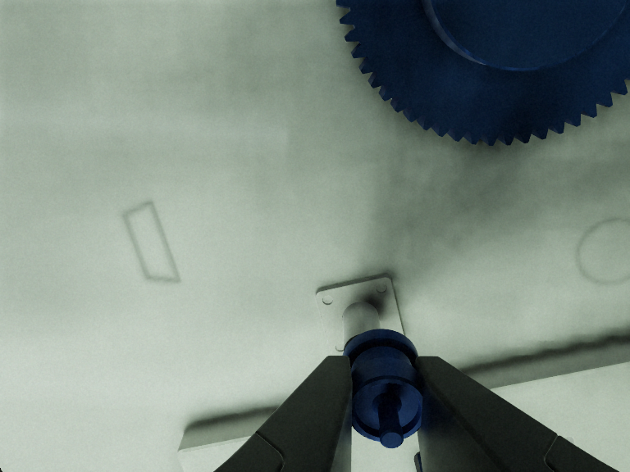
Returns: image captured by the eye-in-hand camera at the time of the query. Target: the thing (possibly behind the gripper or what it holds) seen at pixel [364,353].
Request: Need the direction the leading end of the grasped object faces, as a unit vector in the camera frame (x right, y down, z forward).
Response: [0.02, -0.35, 0.94]
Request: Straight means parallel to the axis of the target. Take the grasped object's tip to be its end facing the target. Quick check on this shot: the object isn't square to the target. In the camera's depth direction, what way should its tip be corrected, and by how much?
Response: Away from the camera, 1.5°
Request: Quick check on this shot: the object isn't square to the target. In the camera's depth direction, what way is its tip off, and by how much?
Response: Toward the camera, 1.5°
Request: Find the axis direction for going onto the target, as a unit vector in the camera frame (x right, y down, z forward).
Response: [0.03, -0.33, 0.94]
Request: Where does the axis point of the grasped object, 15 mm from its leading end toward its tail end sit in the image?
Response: [386, 410]
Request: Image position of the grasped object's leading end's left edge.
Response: [341, 365]
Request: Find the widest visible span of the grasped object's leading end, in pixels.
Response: 77
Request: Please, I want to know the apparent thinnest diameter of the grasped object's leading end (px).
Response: 65
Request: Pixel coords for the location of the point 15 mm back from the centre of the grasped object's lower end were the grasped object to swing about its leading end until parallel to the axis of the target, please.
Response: [386, 408]
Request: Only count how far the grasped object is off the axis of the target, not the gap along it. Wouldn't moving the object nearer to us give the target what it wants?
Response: No
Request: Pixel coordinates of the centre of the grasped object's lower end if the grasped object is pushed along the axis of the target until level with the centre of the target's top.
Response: [377, 344]
